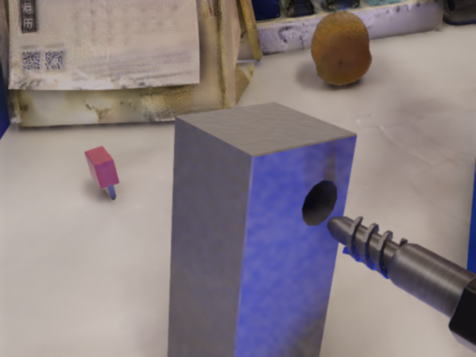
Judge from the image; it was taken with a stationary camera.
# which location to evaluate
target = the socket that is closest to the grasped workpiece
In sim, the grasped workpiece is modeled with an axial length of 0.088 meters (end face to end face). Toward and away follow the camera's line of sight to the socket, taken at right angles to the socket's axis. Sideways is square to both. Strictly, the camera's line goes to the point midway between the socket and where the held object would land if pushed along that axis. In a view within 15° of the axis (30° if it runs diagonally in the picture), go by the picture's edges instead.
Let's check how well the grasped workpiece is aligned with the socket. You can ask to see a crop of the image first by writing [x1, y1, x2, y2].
[256, 70, 476, 290]
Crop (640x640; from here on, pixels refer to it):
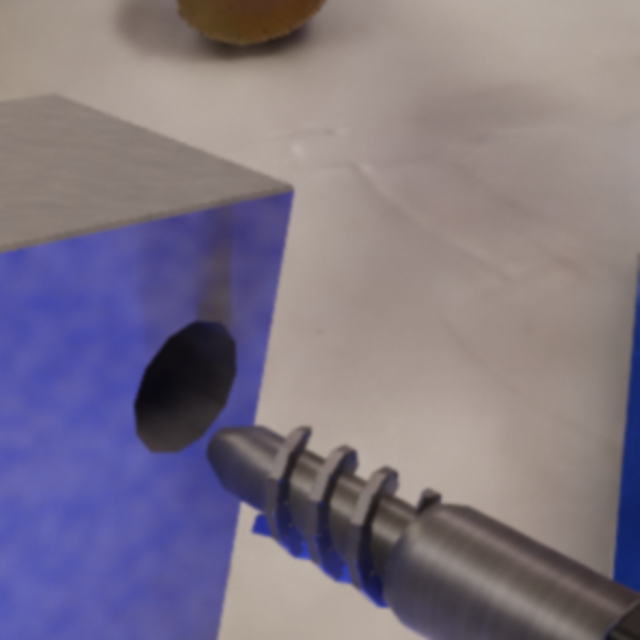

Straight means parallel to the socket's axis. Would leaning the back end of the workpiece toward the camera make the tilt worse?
No

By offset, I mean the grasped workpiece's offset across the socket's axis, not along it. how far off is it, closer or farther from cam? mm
farther, 5.5 mm

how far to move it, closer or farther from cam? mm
closer, 5.5 mm

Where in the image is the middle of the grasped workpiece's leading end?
[218, 444]

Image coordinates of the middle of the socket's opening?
[186, 388]

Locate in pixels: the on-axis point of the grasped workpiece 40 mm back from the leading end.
[553, 631]

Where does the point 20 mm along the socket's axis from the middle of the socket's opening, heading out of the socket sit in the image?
[335, 467]

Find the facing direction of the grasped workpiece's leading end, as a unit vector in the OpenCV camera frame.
[-0.63, -0.36, 0.69]

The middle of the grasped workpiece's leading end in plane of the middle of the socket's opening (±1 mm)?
no

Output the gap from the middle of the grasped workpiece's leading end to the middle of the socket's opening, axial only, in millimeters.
3.1 mm

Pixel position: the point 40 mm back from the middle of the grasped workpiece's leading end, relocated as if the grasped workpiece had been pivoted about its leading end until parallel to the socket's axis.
[548, 629]

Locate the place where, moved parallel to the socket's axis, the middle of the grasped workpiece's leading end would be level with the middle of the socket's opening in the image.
[196, 432]

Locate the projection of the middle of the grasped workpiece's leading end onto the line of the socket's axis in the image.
[208, 399]

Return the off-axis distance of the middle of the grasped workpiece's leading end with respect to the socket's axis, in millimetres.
6.6 mm
